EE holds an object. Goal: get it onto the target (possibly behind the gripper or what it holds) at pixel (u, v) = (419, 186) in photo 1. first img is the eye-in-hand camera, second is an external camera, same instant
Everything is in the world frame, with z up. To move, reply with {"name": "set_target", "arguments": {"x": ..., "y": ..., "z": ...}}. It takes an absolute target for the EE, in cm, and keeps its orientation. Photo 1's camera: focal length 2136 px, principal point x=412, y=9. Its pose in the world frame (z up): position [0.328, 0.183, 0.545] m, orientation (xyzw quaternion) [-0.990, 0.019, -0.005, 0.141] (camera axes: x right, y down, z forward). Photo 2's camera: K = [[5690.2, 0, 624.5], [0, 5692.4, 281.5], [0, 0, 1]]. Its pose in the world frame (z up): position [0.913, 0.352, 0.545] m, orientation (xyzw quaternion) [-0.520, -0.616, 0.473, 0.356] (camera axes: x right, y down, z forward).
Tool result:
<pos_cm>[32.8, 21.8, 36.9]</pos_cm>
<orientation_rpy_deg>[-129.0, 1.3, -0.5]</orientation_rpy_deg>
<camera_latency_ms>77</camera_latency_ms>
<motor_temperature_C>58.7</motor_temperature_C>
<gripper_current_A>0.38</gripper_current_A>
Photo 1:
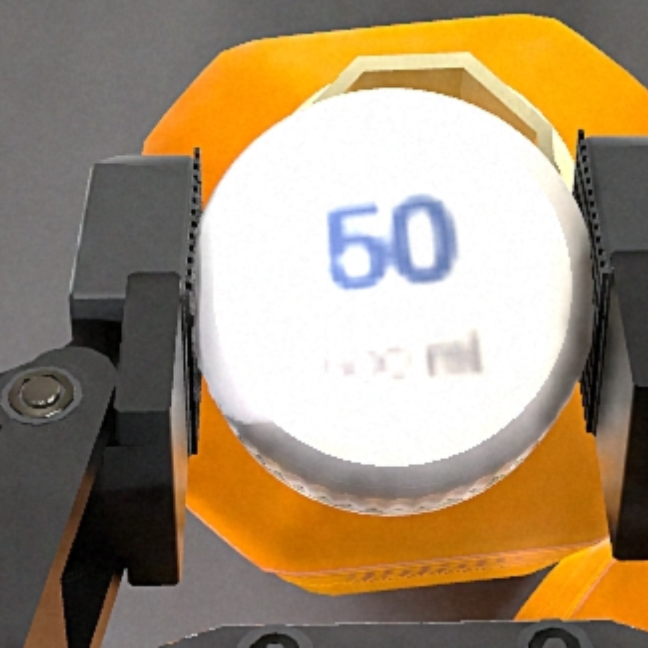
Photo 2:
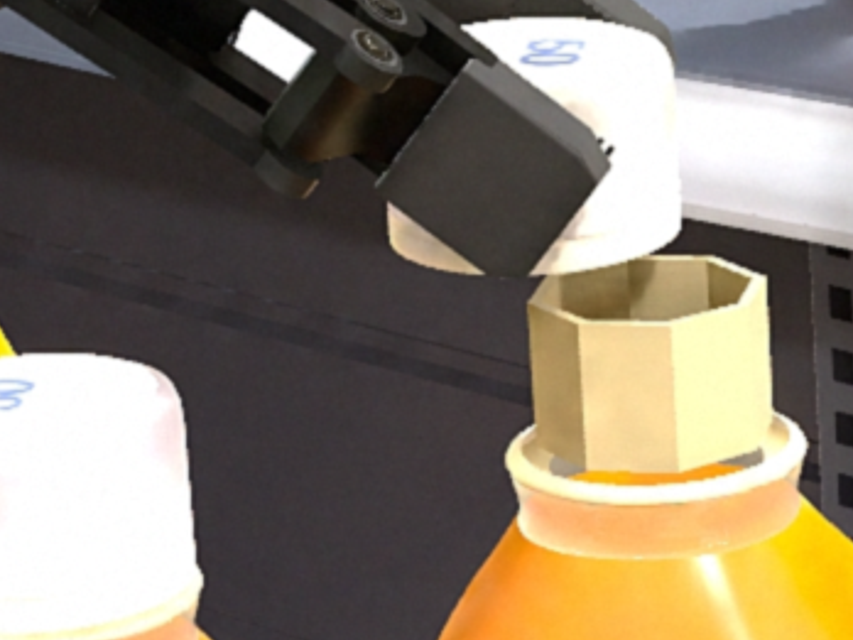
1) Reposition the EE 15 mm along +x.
{"name": "set_target", "arguments": {"x": 34.3, "y": 21.8, "z": 36.9}}

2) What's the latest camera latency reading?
77 ms

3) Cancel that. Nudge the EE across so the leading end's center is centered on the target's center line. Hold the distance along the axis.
{"name": "set_target", "arguments": {"x": 33.1, "y": 23.1, "z": 36.9}}
